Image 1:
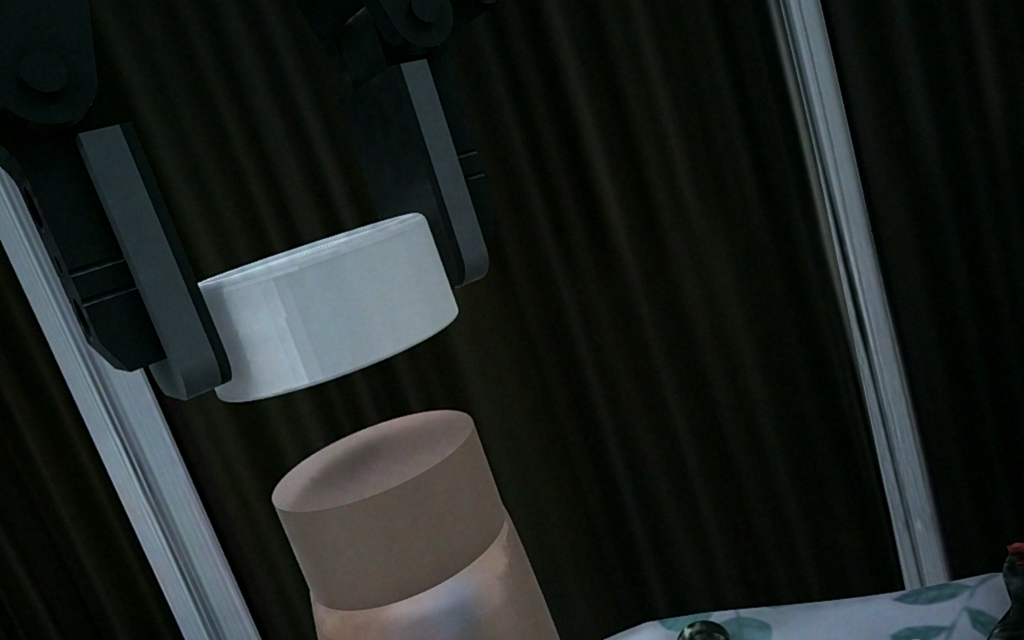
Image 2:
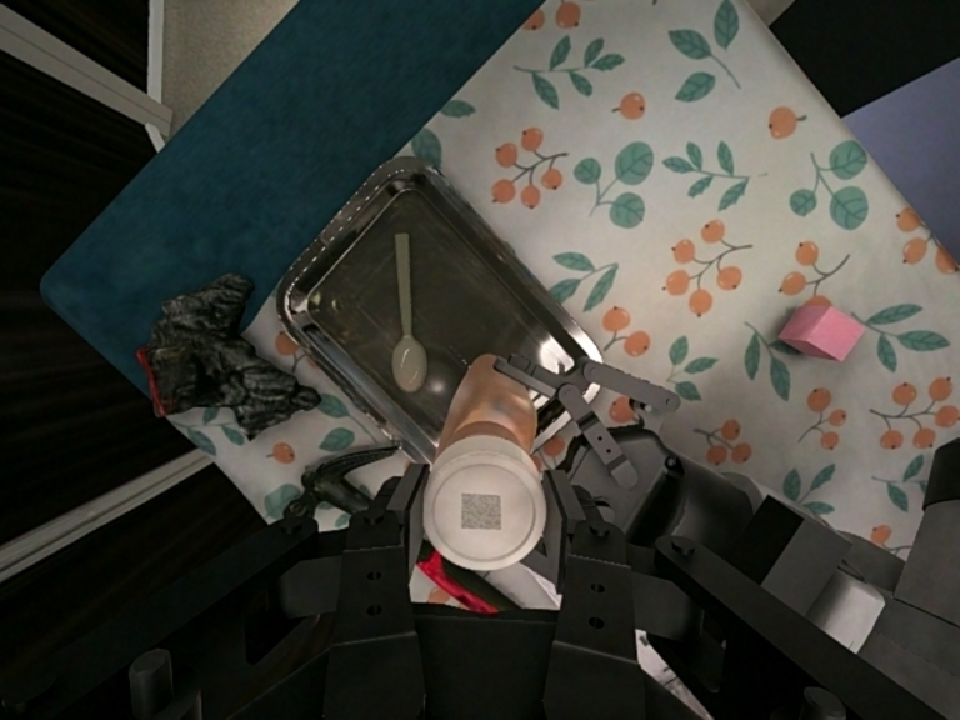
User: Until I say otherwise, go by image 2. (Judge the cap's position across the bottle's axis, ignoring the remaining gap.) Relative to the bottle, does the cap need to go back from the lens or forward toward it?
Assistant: Back from the lens, 3.2 mm.
